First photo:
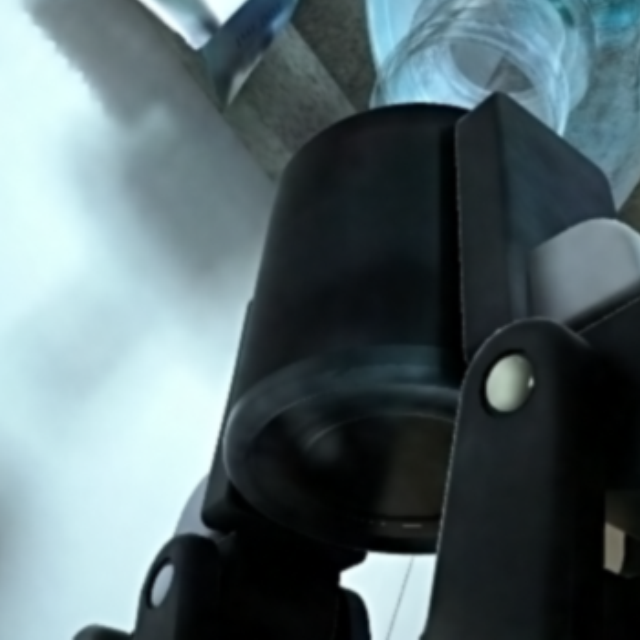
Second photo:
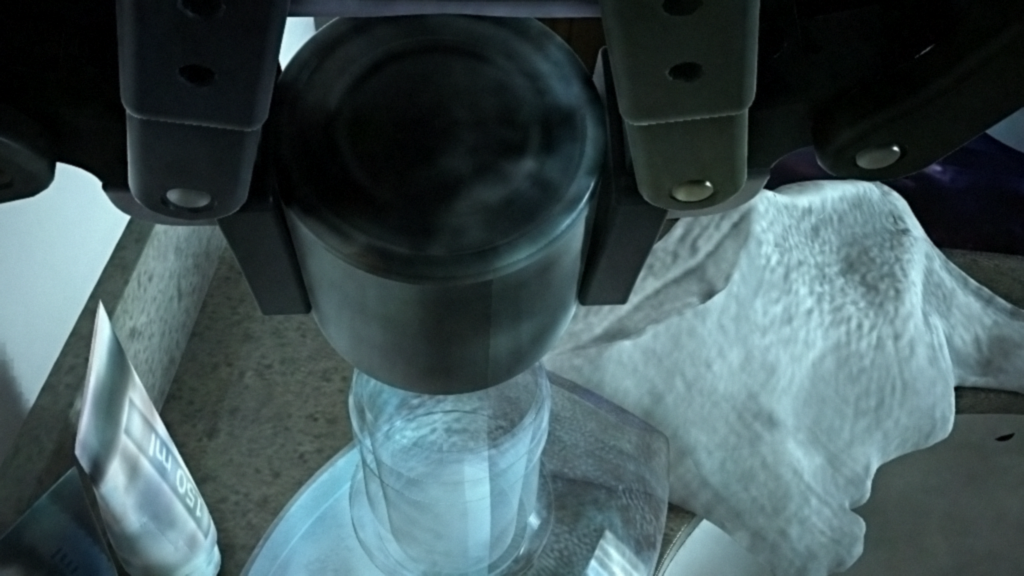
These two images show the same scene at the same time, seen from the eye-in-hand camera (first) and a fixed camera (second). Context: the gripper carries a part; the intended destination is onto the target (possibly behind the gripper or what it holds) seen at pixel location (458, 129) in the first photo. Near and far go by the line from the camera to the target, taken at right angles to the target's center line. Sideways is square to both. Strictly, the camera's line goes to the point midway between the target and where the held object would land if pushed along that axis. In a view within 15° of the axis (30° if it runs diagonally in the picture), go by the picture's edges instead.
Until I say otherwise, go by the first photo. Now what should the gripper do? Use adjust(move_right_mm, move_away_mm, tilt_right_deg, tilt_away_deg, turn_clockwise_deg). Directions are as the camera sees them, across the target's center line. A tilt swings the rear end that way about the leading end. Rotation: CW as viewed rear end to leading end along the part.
adjust(-0.5, -0.8, -17, -7, 0)
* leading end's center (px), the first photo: (416, 215)
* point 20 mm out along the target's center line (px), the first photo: (431, 179)
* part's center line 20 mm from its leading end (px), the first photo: (410, 321)
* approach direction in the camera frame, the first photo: [0.29, -0.48, 0.83]
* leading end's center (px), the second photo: (444, 266)
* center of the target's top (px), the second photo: (449, 376)
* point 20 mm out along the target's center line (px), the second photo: (448, 304)
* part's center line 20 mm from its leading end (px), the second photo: (442, 206)
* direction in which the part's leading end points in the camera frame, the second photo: [-0.05, 0.39, 0.92]
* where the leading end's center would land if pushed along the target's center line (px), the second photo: (446, 380)
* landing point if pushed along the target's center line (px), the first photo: (459, 133)
